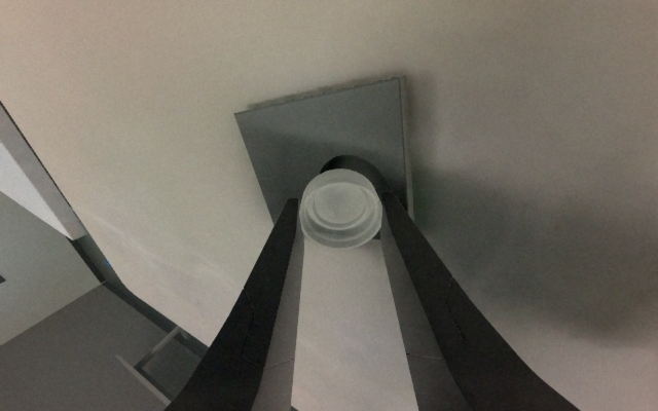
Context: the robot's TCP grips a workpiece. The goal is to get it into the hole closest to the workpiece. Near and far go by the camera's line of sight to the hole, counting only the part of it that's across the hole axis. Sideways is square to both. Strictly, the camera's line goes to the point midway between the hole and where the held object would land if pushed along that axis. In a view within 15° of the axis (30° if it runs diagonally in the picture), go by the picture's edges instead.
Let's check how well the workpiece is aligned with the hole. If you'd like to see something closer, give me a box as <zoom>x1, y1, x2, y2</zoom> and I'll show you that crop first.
<zoom>270, 120, 440, 290</zoom>
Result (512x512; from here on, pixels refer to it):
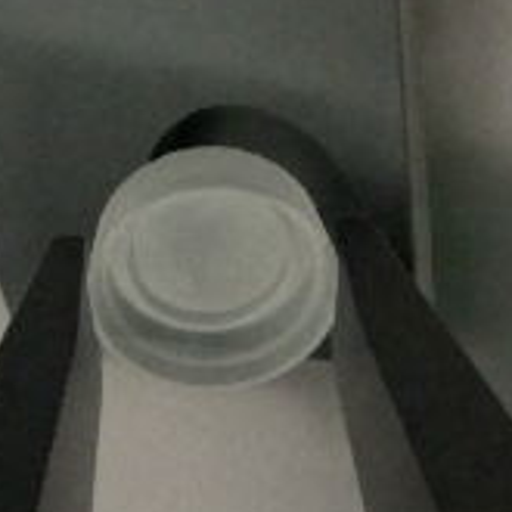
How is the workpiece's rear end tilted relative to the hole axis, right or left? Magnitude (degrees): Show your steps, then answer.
Leading end at (208, 246)
10 mm back along its center line: (212, 292)
If it were straight, that would be at (173, 284)
The difference has a component of 33.7 px right
At about 8.28 px/mm, that's 33.7 / 8.28 = 4.1 mm
Its rear end leans asin(4.1 / 10) = 24° that way, so its leading end points left
=> Right, 24°
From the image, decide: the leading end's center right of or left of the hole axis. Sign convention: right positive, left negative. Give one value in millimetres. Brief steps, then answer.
Leading end at (208, 246), hole at (242, 214)
Gap along the axis ≈ 10.5 mm
Pushed straight in, it lands at (238, 212)
Its miss has a component of 4.6 px left
Scale that way ≈ 6.99 px/mm
Offset = 4.6 / 6.99 = 0.7 mm
=> -0.7
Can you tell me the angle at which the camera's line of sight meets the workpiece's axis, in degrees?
33°
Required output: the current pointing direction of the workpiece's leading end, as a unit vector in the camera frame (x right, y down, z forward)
[-0.02, -0.56, 0.83]
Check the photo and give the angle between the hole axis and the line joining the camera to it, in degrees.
35°
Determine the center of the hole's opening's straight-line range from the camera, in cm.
10.2 cm
